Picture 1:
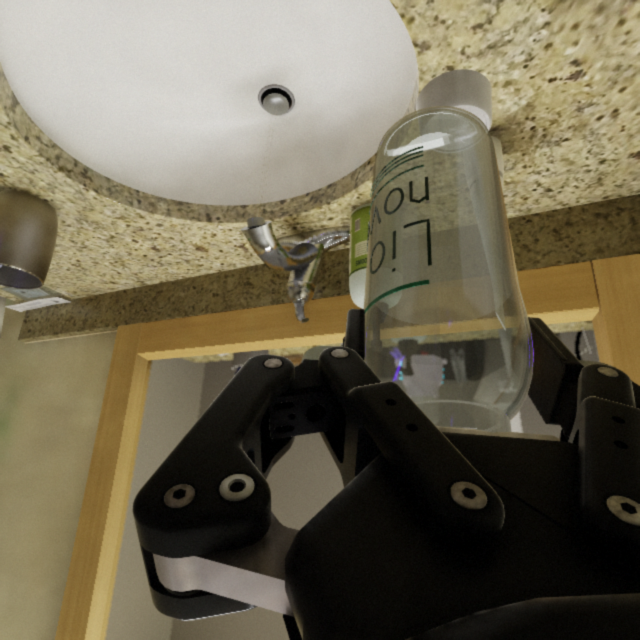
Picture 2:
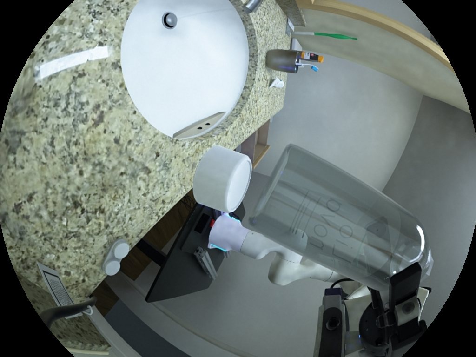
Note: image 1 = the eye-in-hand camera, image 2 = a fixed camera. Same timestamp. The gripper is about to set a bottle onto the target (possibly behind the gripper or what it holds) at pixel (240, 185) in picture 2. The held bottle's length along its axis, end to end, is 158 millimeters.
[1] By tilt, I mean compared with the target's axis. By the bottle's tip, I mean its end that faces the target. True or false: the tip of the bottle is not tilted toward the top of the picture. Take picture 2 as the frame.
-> False
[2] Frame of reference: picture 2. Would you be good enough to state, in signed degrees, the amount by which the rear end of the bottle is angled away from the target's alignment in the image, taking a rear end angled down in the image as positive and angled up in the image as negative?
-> +9.1°
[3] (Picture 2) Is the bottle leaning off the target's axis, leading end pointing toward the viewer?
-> yes
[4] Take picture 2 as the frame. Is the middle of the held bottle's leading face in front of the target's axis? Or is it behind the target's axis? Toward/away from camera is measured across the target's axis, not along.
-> behind
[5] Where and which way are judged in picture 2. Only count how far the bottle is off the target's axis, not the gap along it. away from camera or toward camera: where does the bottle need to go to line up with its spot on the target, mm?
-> toward camera, 10 mm
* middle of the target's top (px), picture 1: (455, 131)
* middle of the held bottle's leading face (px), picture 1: (432, 156)
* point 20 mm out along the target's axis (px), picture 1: (458, 164)
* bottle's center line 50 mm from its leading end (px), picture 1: (436, 233)
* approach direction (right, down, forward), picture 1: [0.04, -0.94, 0.33]
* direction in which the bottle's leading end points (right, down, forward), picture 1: [0.10, -0.86, 0.49]
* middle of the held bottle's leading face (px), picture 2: (268, 183)
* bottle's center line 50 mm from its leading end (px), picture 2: (338, 220)
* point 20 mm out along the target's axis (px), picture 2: (274, 197)
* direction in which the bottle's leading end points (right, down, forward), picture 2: [-0.86, -0.46, 0.22]
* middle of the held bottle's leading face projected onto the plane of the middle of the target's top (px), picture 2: (248, 177)
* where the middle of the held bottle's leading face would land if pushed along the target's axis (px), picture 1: (430, 135)
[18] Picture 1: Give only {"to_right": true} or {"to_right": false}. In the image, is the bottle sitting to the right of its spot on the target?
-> {"to_right": false}
